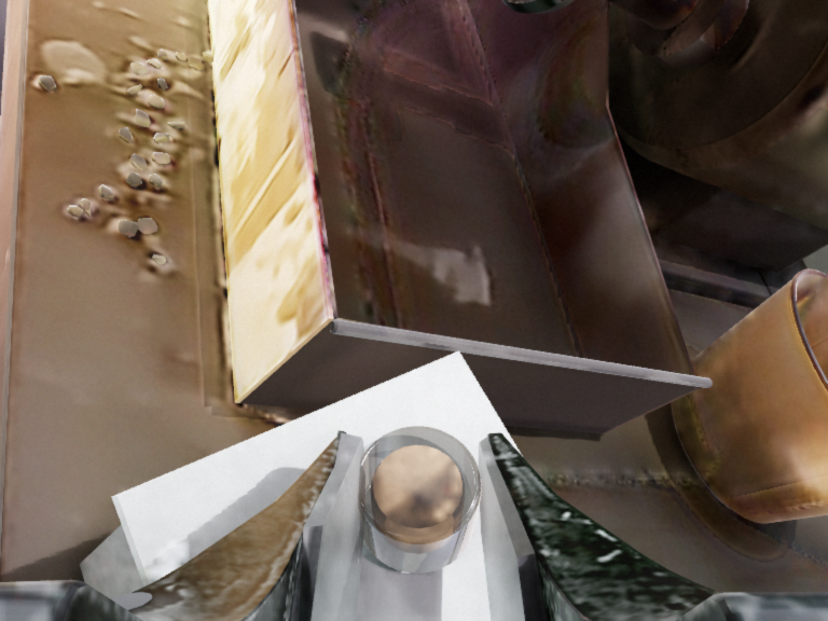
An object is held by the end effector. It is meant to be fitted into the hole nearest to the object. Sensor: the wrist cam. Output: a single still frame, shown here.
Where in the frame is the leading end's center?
(417, 515)
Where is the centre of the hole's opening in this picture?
(405, 500)
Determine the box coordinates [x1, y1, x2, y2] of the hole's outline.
[336, 434, 472, 573]
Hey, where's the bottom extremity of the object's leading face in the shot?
(417, 574)
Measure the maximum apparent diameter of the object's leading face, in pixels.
117 px
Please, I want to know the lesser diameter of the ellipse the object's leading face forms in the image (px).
112 px
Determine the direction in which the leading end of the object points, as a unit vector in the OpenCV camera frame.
[-0.01, 0.62, 0.78]
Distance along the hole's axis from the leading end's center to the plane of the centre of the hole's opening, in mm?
3.7 mm
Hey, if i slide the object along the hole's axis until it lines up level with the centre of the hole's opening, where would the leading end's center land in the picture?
(413, 519)
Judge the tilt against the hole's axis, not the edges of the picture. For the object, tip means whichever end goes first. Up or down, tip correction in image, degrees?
Up 8.0°
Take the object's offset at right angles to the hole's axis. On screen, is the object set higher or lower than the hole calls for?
lower
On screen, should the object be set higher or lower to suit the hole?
higher
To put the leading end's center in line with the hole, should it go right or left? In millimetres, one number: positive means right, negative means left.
-1.7
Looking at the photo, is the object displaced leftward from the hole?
No
